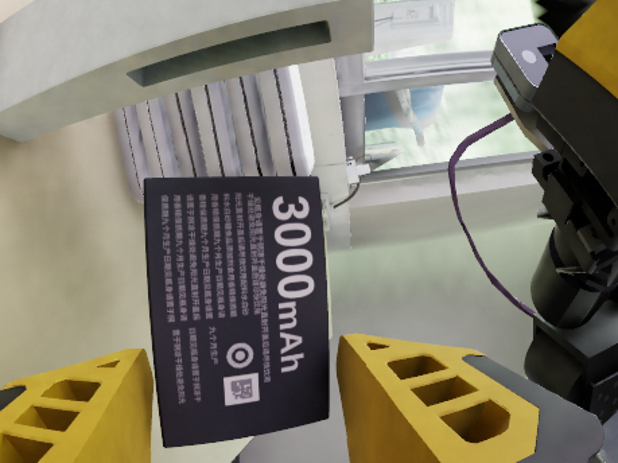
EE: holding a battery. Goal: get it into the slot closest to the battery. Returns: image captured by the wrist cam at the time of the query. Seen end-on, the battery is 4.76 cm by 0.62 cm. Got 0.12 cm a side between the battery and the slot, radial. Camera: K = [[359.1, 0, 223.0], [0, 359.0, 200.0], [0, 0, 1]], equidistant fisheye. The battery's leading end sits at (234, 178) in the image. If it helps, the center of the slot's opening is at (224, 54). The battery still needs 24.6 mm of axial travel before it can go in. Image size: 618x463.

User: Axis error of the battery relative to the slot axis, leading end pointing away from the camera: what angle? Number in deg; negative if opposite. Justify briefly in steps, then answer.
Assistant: If it were straight, the battery would be seen about 75° from end-on
It's seen about 79° from end-on
Its tail end leans 79 - 75 = 4° away from the camera, so its leading end points toward the camera
Final answer: -4
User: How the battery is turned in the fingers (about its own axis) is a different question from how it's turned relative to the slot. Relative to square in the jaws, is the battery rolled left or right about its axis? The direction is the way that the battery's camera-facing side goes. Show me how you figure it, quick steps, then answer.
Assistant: Across its leading end, its midline runs from (143, 179) to (314, 177)
Square in the fingers, that would run from (146, 184) to (322, 172)
So it's rolled about 15° right
Final answer: Right
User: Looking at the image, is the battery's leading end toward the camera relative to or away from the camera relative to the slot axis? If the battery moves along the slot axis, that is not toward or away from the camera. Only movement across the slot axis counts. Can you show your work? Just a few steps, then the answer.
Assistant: Leading end at (234, 178), slot at (224, 54)
Gap along the axis ≈ 24.6 mm
Pushed straight in, it lands at (228, 95)
Its miss has a component of 41.0 px away from the camera
Scale that way ≈ 1.96 px/mm
Offset = 41.0 / 1.96 = 20.9 mm
Final answer: Away
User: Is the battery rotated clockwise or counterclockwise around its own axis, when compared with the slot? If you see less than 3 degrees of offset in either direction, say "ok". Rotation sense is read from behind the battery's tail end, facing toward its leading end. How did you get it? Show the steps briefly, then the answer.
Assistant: Across its leading end, its midline runs from (143, 179) to (314, 177)
Matched to the slot, that would run from (156, 188) to (324, 166)
So it's rolled about 33° clockwise
Final answer: Clockwise
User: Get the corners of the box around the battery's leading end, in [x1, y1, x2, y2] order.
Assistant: [143, 175, 319, 182]
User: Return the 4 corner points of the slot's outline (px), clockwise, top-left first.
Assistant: (124, 73), (328, 19), (332, 42), (142, 87)
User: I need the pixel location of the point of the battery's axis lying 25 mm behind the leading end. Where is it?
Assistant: (240, 273)
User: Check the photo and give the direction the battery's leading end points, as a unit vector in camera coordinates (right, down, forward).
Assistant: [-0.06, -0.99, 0.14]
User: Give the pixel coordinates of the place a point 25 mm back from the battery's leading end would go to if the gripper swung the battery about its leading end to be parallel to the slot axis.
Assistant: (240, 273)
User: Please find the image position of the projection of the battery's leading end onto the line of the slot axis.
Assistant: (231, 152)
